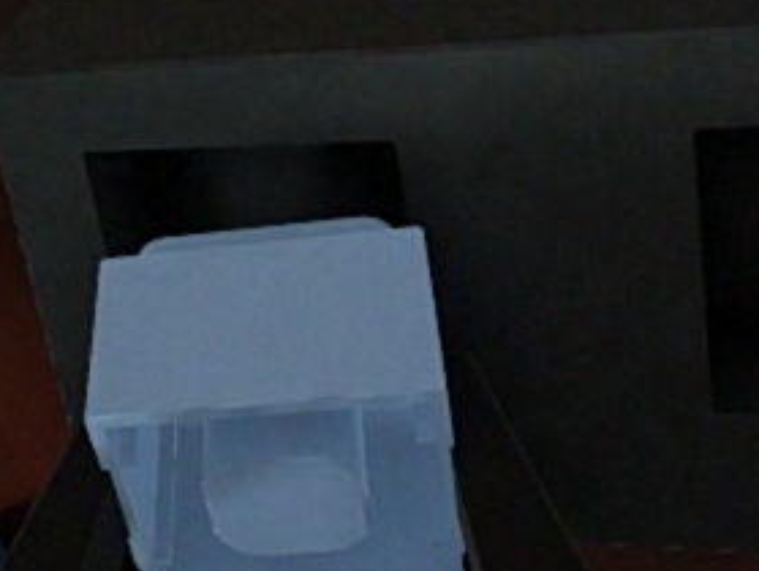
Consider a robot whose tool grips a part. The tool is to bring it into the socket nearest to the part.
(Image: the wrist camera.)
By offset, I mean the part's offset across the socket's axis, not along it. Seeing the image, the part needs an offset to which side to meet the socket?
The left

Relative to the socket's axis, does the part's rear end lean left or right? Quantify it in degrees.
14° right

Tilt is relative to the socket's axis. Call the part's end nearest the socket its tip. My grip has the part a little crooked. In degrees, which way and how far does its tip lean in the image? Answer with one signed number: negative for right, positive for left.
14°

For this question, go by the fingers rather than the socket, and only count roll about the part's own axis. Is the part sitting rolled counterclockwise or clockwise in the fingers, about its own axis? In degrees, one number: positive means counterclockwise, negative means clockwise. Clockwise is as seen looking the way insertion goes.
+1

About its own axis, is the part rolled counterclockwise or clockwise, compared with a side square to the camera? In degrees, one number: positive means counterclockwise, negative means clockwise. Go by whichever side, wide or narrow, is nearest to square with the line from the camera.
+7

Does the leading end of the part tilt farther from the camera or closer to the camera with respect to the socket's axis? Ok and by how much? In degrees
8° closer

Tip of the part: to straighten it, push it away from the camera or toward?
Away

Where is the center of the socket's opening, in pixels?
[259, 279]

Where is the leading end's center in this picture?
[280, 310]

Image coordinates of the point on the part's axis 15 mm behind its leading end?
[284, 429]

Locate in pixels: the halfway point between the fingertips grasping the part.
[289, 402]

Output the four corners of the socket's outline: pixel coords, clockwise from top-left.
[81, 152], [394, 140], [435, 406], [142, 400]

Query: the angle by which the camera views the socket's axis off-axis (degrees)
38

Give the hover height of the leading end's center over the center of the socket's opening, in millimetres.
5

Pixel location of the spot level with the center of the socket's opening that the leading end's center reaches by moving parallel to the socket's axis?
[287, 285]

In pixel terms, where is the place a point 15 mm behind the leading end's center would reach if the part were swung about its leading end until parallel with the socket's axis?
[253, 405]
